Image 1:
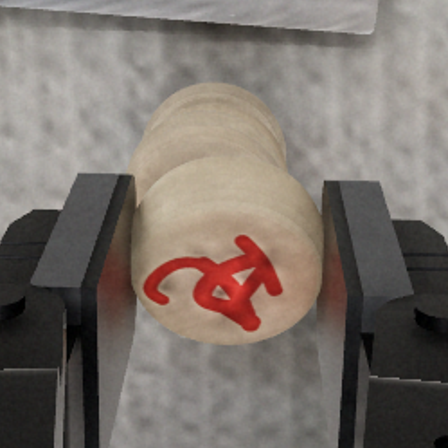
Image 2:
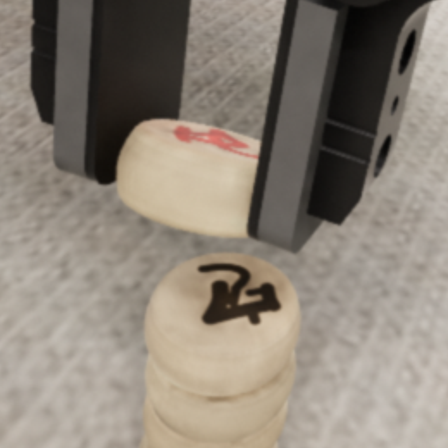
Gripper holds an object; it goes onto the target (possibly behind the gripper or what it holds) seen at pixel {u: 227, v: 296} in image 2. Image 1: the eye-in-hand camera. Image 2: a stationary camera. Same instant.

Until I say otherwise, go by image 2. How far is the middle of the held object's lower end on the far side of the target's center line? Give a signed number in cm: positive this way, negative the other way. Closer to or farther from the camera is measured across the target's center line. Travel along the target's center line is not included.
-0.25
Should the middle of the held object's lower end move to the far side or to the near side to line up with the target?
far side
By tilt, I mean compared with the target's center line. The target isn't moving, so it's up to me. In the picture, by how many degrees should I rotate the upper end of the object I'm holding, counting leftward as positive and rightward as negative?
9.7°
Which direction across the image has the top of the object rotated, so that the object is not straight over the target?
Right
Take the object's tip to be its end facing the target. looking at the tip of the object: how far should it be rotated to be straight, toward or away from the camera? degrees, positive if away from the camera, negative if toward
+22.8°
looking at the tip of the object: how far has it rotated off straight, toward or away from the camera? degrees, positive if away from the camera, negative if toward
-22.8°
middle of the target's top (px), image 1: (202, 218)
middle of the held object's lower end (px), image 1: (228, 223)
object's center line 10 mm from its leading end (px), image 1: (226, 276)
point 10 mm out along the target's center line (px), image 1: (198, 238)
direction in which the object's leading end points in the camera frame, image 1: [0.01, -0.65, 0.76]
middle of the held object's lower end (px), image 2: (196, 211)
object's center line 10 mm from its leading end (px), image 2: (215, 148)
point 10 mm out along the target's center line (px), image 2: (232, 250)
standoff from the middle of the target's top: 1.93 cm
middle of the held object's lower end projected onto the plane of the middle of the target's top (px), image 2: (188, 306)
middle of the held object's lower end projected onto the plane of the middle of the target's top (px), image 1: (233, 186)
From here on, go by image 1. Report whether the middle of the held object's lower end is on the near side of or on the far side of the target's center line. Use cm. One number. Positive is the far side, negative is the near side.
-0.54
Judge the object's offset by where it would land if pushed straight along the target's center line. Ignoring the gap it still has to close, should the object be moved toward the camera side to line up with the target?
No
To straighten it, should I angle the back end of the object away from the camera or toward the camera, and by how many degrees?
Toward the camera, 24.3 degrees
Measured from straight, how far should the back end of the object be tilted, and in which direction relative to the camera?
24.3°, toward the camera
